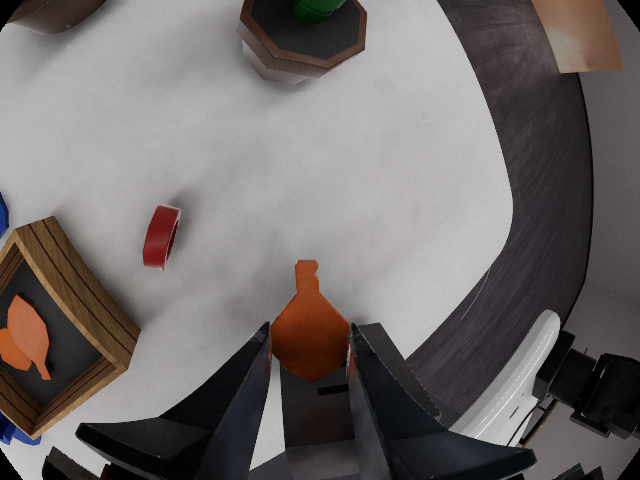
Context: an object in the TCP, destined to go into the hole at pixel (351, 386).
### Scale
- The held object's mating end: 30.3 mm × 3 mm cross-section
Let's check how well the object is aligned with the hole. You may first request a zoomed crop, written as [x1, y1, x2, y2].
[200, 180, 430, 410]
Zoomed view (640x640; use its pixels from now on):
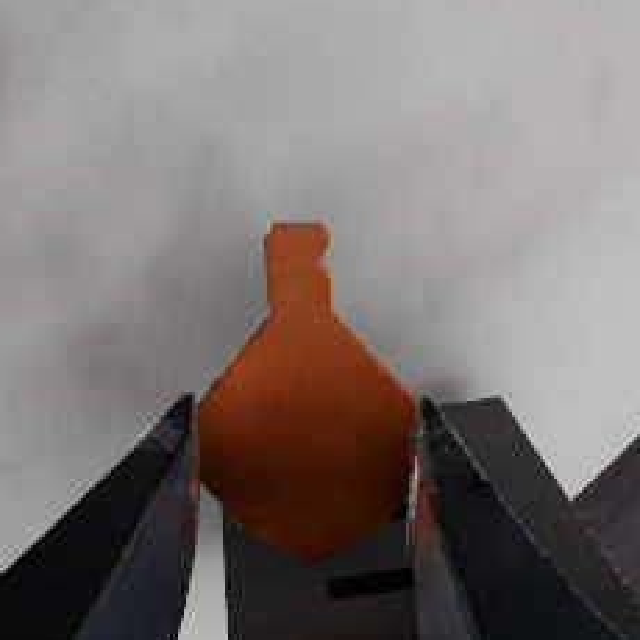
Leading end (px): (313, 560)
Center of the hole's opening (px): (422, 575)
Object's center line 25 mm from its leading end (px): (306, 440)
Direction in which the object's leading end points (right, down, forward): [0.03, 0.96, 0.27]
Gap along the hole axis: 7 mm
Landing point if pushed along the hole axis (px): (315, 586)
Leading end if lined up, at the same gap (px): (423, 548)

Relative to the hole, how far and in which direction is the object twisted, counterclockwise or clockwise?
It's twisted 8.4° clockwise.

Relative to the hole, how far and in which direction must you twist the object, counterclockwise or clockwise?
Twist it 8.4° counterclockwise.

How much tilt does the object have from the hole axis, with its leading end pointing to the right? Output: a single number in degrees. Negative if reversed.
-0.5

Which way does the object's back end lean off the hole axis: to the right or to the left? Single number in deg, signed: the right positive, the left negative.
0.5

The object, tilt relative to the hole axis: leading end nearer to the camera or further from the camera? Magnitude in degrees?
0.6° further

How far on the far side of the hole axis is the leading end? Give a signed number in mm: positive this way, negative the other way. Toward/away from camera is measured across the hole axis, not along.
-2

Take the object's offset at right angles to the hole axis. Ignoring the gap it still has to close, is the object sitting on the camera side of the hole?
Yes

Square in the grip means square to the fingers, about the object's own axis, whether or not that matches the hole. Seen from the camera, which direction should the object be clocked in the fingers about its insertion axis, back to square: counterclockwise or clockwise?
clockwise

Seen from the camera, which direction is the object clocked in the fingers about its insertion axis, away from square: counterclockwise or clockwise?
counterclockwise
